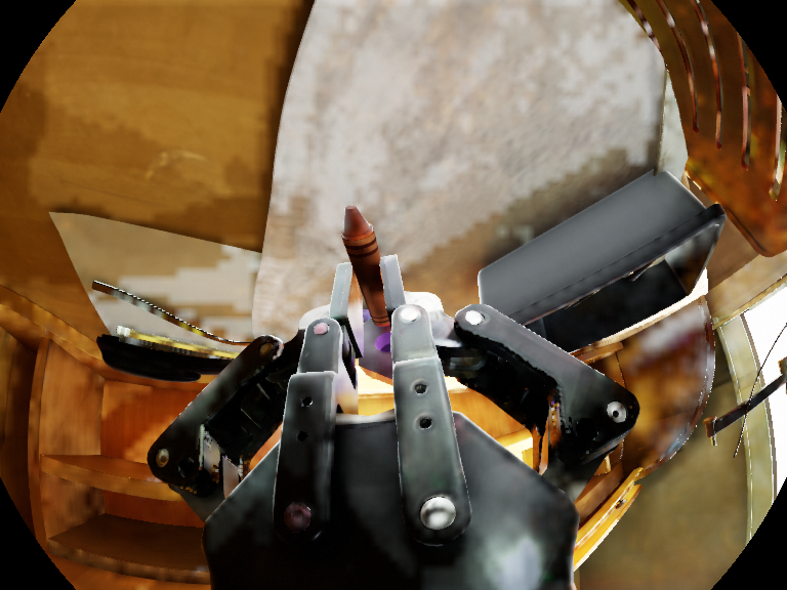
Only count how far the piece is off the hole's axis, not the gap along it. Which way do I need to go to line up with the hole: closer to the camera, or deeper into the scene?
Closer to the camera.
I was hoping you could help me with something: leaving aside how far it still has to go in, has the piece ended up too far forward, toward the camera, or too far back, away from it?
back
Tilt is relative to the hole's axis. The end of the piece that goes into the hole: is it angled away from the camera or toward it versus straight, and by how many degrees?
Toward the camera, 5°
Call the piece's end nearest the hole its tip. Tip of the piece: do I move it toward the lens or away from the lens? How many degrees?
Away from the lens, 5°
